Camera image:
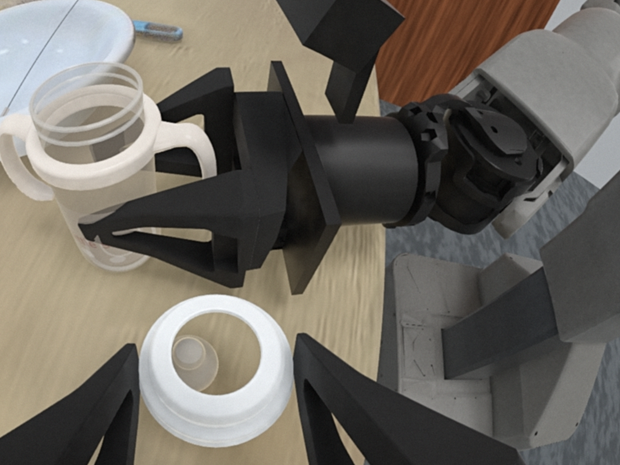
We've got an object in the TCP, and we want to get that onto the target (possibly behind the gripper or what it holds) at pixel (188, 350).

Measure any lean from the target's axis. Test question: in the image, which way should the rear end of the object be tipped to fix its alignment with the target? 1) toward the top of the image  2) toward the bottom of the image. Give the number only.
2

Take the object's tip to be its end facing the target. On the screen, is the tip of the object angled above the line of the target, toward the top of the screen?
No

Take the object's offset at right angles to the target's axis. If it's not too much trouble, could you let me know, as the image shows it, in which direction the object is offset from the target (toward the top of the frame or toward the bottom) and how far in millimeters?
Toward the bottom of the frame, 8.7 mm

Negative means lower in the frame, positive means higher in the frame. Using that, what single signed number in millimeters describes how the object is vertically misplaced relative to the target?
-8.7 mm

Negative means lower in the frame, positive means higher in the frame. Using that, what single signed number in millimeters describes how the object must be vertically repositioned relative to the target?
+8.7 mm

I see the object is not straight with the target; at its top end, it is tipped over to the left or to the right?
It is tipped to the left.

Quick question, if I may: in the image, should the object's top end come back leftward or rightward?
It should come back 4° rightward.

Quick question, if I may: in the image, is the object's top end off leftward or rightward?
It is off 4° leftward.

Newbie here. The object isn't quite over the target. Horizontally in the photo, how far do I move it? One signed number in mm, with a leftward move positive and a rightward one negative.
+9.4 mm

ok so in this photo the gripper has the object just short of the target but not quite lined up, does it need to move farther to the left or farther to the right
farther to the left

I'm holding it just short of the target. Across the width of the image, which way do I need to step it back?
To the left.
